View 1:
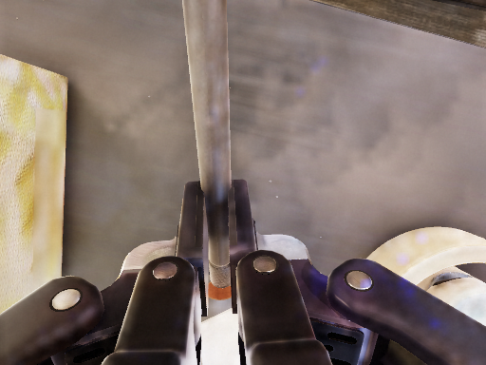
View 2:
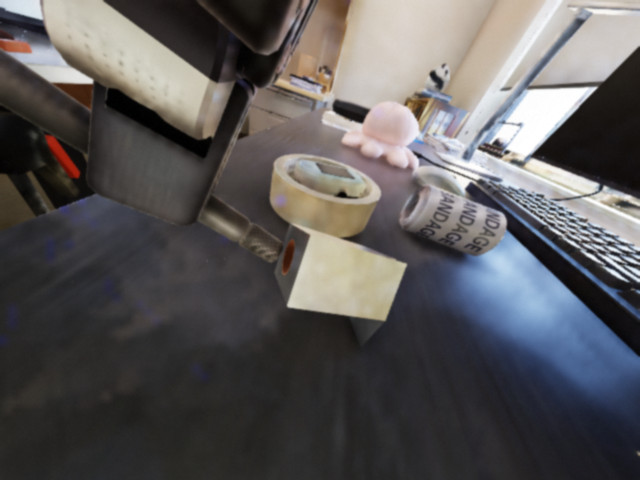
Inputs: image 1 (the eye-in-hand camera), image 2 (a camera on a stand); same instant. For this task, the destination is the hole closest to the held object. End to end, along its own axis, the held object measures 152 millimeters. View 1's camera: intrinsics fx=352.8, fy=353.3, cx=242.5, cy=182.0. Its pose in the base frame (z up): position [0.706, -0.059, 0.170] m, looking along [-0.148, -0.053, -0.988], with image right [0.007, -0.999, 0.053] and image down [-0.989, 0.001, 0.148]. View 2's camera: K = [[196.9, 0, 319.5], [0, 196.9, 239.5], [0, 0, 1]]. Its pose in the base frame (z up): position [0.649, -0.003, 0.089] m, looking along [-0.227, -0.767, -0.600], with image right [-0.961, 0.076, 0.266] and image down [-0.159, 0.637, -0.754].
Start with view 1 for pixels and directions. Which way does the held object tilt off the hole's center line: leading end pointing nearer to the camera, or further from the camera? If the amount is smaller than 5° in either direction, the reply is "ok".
Further

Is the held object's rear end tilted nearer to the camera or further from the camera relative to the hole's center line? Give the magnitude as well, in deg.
22° nearer
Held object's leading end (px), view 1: (221, 279)
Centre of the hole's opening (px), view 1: (221, 289)
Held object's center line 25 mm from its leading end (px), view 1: (219, 239)
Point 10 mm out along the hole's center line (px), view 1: (219, 268)
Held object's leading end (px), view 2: (276, 252)
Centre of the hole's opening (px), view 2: (287, 256)
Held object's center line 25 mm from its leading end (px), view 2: (214, 213)
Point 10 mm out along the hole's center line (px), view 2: (262, 250)
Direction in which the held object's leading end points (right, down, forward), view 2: [0.65, 0.53, 0.54]
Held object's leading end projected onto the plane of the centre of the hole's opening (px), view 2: (288, 255)
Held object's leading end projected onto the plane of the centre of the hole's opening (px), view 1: (222, 289)
